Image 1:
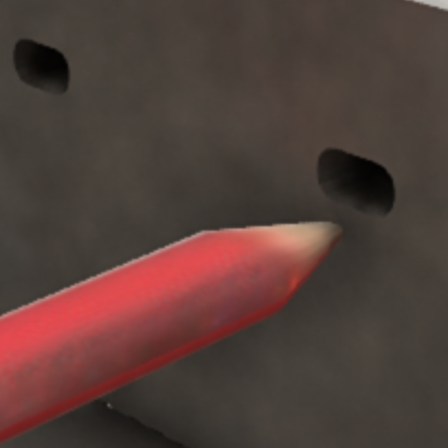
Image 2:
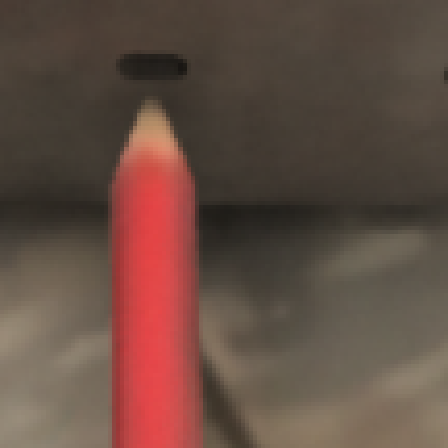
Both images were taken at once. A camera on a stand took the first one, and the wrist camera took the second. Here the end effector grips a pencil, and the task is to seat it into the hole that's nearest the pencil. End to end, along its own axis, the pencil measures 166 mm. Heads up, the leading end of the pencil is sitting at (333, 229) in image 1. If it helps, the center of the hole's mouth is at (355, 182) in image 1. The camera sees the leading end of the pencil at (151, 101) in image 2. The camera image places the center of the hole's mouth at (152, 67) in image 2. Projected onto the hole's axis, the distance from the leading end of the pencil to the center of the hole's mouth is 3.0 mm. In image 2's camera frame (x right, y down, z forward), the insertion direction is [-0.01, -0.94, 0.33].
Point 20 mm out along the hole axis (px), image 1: (223, 228)
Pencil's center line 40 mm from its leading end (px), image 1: (54, 353)
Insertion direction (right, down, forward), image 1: [0.77, -0.17, 0.62]
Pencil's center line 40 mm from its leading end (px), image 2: (156, 343)
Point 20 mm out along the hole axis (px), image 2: (150, 181)
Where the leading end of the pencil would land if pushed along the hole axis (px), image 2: (152, 86)
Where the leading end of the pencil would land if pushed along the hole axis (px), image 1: (352, 222)
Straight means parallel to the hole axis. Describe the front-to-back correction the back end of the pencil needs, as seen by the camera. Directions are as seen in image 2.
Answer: Leaning toward the camera
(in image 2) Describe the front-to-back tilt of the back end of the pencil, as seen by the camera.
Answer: Leaning away from the camera
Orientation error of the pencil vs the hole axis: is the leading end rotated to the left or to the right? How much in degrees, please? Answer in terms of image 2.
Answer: Left, 1°
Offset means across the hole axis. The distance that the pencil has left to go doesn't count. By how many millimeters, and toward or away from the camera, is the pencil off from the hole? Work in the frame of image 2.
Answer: 4.6 mm away from the camera.
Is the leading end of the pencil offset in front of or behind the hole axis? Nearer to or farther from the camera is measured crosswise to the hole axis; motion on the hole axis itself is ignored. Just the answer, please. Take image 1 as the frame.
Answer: Behind
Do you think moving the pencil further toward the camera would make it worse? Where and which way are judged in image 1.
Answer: No
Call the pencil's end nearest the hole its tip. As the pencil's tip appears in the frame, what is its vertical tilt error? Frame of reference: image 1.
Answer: Tip tilted up
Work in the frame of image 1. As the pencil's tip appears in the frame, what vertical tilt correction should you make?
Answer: Tip tilted down
